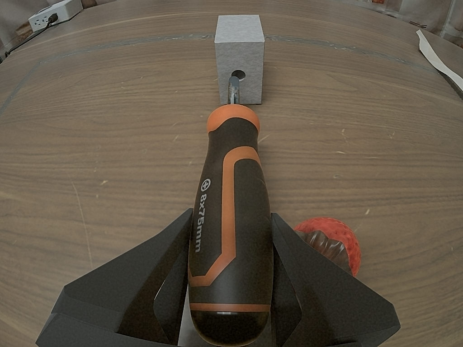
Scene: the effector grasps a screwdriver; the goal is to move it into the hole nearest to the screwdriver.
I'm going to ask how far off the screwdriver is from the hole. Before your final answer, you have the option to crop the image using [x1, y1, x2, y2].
[170, 40, 270, 140]
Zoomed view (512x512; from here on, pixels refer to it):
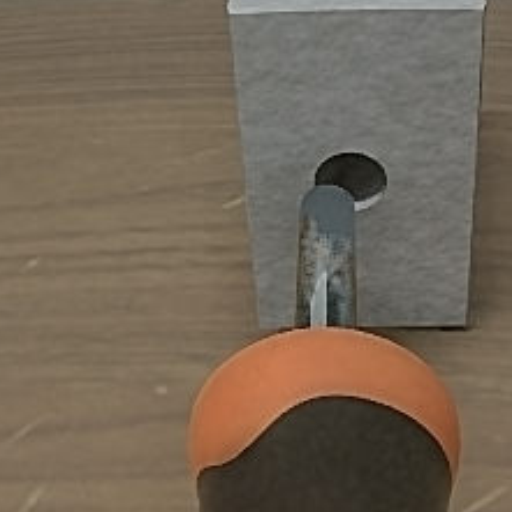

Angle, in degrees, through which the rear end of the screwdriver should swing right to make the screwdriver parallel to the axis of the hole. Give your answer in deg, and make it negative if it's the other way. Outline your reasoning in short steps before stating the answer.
Leading end at [327, 206]
50 mm back along its center line: [325, 429]
If it were straight, that would be at [325, 444]
The difference has a component of 0.4 px left
At about 8.15 px/mm, that's 0.4 / 8.15 = 0.0 mm
Its rear end leans asin(0.0 / 50) = 0° that way
So: 0

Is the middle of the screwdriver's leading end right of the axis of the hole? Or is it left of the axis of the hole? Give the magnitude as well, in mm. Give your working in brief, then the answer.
Leading end at [327, 206], hole at [350, 182]
Gap along the axis ≈ 6.4 mm
Pushed straight in, it lands at [327, 182]
Its miss has a component of 22.6 px left
Scale that way ≈ 6.46 px/mm
Offset = 22.6 / 6.46 = 3.5 mm
So: left, 3.5 mm

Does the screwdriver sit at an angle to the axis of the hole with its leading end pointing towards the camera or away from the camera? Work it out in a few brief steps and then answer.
If it were straight, the screwdriver would be seen about 36° from end-on
It's seen about 33° from end-on
Its rear end leans 36 - 33 = 3° towards the camera, so its leading end points away from the camera
So: away

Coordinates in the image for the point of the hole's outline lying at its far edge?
[350, 210]

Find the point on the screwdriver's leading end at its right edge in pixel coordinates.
[355, 206]

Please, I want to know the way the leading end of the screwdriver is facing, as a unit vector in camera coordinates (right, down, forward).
[0.01, -0.82, 0.57]

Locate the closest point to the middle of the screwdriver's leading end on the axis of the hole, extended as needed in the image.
[350, 205]

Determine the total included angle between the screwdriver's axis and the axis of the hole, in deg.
3°
